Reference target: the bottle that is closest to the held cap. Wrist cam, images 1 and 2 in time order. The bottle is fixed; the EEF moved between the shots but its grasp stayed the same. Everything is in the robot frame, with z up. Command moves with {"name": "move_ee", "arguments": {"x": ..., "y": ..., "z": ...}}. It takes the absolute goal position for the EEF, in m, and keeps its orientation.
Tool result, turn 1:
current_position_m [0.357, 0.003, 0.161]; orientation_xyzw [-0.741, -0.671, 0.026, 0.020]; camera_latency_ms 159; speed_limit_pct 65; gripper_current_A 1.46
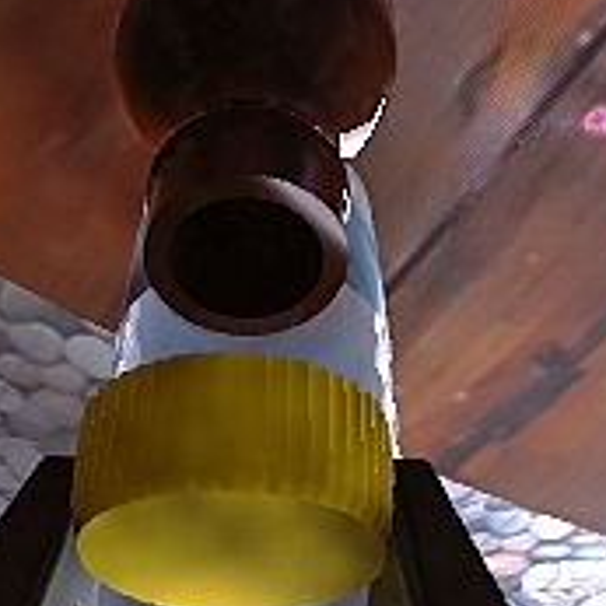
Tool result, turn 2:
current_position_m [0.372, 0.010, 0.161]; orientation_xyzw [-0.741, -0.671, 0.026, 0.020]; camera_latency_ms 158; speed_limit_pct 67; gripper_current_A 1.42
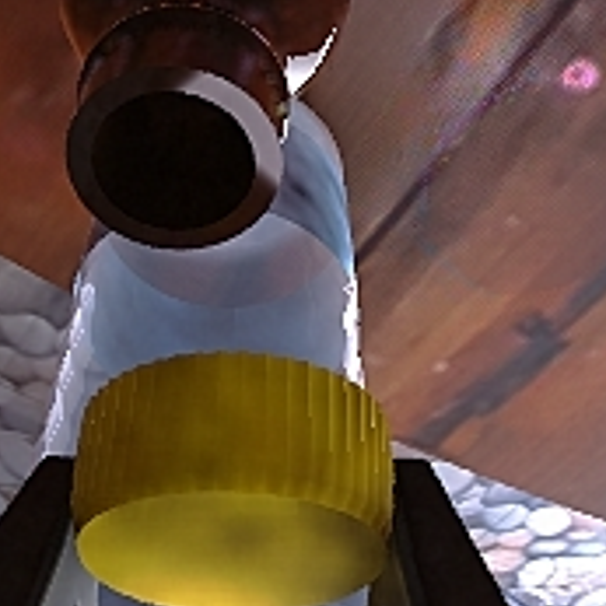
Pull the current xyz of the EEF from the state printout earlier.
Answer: [0.372, 0.010, 0.161]
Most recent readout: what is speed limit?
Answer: 67%
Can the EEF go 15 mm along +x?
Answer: {"name": "move_ee", "arguments": {"x": 0.387, "y": 0.010, "z": 0.161}}
